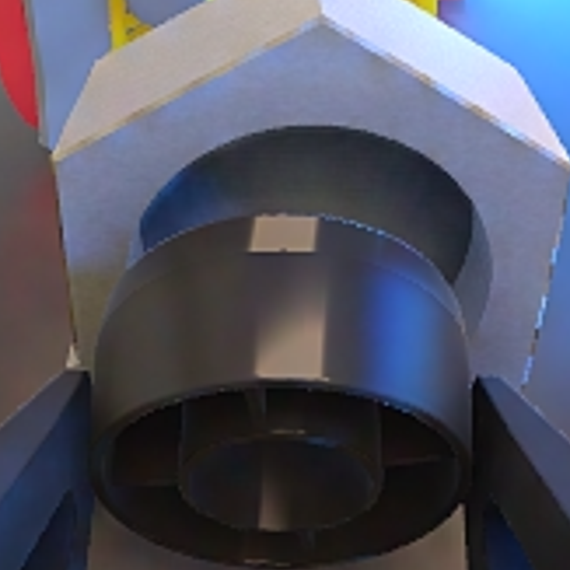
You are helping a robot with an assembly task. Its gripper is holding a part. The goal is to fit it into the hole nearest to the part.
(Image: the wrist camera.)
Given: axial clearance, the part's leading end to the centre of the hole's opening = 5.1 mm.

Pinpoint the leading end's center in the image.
x=282, y=339
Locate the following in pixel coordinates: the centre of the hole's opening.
x=310, y=290
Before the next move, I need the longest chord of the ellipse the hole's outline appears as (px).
366 px
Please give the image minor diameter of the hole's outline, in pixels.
294 px
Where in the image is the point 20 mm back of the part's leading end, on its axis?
x=280, y=470
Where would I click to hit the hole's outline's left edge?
x=127, y=294
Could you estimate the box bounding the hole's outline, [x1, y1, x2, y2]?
[126, 125, 491, 420]
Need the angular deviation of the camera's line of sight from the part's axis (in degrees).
51°
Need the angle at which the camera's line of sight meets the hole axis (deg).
37°
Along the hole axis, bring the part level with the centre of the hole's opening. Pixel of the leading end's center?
x=282, y=315
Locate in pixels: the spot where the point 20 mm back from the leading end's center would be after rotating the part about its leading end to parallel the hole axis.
x=282, y=451
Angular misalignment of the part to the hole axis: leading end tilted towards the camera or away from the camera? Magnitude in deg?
Towards, 11°
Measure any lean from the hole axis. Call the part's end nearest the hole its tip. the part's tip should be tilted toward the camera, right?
no
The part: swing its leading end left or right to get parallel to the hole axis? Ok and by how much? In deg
Left, 1°
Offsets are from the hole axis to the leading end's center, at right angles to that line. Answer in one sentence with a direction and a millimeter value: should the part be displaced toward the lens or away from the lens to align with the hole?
It should be displaced 4 mm toward the lens.
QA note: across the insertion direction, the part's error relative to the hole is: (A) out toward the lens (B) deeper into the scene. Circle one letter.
B
